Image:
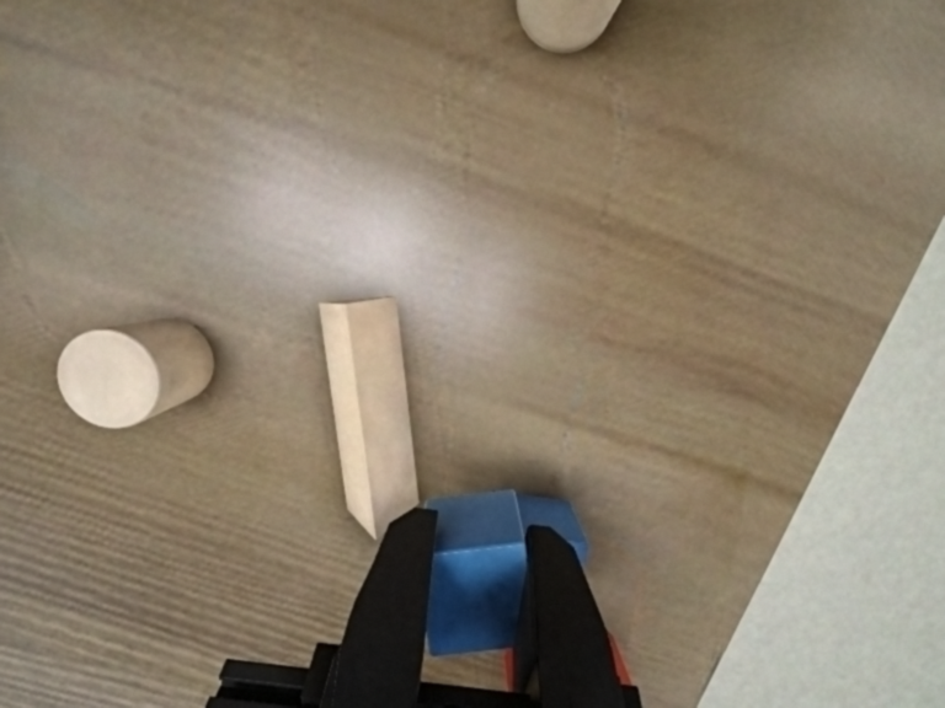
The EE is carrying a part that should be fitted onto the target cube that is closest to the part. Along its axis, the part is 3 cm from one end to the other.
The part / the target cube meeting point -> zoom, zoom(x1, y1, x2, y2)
zoom(280, 308, 680, 708)
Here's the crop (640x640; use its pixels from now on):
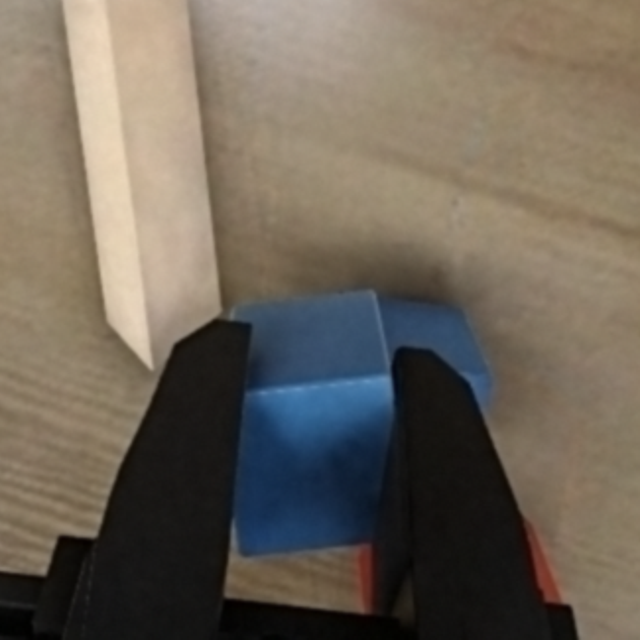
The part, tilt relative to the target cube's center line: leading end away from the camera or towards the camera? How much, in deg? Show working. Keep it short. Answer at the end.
Leading end at [311, 365]
20 mm back along its center line: [313, 430]
If it were straight, that would be at [314, 430]
The difference has a component of 0.7 px towards the camera
At about 5.49 px/mm, that's 0.7 / 5.49 = 0.1 mm
Its rear end leans asin(0.1 / 20) = 0° that way
Answer: 0 deg
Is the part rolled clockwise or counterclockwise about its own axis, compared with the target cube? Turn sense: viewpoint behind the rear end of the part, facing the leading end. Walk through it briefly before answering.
Across its leading end, its midline runs from [241, 373] to [382, 357]
Matched to the target cube, that would run from [241, 355] to [382, 375]
So it's rolled about 16° counterclockwise
Answer: counterclockwise
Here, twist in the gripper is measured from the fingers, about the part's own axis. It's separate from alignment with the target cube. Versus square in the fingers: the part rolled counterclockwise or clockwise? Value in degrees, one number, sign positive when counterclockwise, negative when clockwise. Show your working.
Across its leading end, its midline runs from [241, 373] to [382, 357]
Square in the fingers, that would run from [241, 357] to [382, 373]
So it's rolled about 14° counterclockwise
Answer: 14
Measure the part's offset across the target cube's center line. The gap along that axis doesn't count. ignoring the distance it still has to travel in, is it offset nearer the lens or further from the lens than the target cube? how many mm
nearer the lens, 18.0 mm
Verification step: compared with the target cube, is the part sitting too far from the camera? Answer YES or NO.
NO
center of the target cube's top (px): [407, 436]
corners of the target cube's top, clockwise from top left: [345, 356], [494, 376], [466, 513], [321, 495]
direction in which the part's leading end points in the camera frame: [0.00, -0.17, 0.99]
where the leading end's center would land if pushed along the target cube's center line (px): [311, 363]
